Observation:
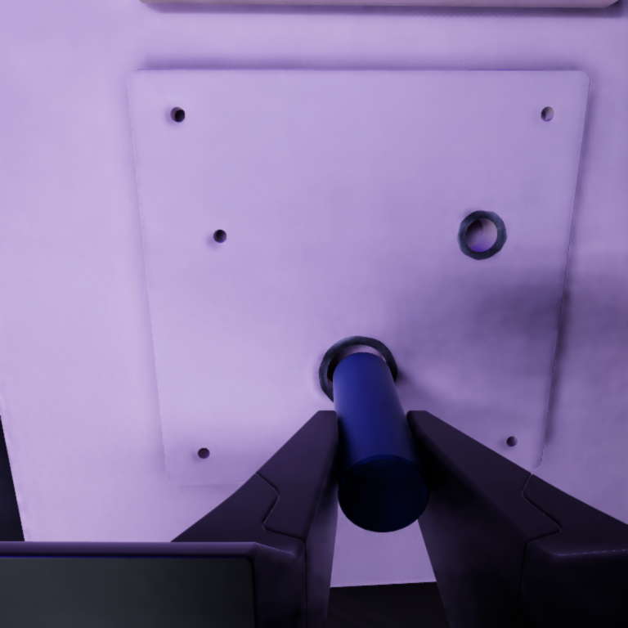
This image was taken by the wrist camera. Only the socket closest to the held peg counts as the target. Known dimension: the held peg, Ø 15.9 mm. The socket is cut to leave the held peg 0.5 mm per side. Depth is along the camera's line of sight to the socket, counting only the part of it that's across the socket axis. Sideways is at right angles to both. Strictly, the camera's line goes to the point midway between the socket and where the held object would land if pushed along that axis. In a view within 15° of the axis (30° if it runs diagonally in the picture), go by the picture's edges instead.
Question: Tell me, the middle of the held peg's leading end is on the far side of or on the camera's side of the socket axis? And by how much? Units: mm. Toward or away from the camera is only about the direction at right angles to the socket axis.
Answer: far side, 0.4 mm

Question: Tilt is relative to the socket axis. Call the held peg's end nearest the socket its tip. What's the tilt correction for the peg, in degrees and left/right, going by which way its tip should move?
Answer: 5° left

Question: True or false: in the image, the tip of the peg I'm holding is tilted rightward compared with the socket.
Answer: True

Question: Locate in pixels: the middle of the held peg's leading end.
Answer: (362, 378)

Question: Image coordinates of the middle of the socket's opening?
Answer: (357, 374)

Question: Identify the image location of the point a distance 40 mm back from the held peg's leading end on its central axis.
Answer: (377, 464)

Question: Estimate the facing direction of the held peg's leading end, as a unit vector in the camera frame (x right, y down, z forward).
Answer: [0.02, -0.28, 0.96]

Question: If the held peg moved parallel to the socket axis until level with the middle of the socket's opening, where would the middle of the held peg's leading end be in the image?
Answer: (360, 374)

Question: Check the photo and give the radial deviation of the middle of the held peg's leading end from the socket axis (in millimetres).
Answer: 0.7 mm
